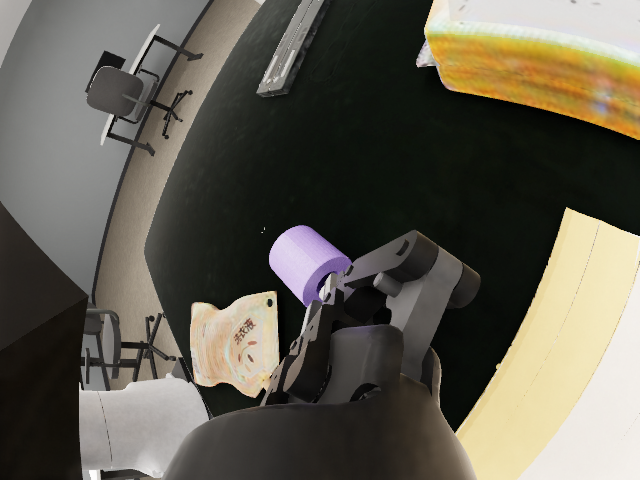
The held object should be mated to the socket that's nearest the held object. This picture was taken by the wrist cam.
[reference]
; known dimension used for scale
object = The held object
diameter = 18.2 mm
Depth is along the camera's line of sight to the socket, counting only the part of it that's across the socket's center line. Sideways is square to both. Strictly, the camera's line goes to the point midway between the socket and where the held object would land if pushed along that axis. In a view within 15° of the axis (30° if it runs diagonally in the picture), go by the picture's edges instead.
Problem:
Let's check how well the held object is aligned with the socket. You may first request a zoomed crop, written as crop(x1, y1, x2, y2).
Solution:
crop(270, 240, 370, 340)
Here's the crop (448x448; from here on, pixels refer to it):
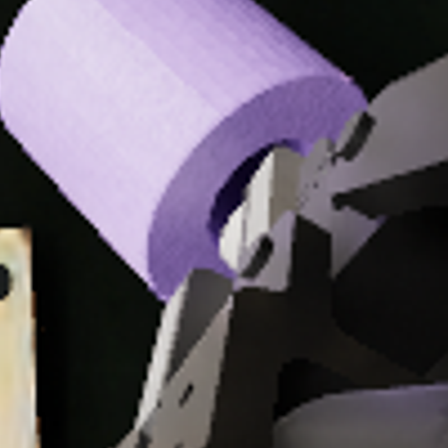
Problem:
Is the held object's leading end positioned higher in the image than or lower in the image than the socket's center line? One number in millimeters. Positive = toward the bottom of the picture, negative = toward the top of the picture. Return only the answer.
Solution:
2.7
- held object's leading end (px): [259, 218]
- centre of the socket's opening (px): [263, 196]
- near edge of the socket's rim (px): [235, 168]
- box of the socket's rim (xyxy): [207, 138, 317, 251]
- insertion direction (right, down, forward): [-0.60, -0.49, 0.64]
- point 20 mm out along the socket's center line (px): [354, 280]
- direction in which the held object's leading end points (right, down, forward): [-0.62, -0.56, 0.55]
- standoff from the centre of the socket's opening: 3.1 mm
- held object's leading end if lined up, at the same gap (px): [277, 208]
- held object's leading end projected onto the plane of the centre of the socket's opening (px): [246, 205]
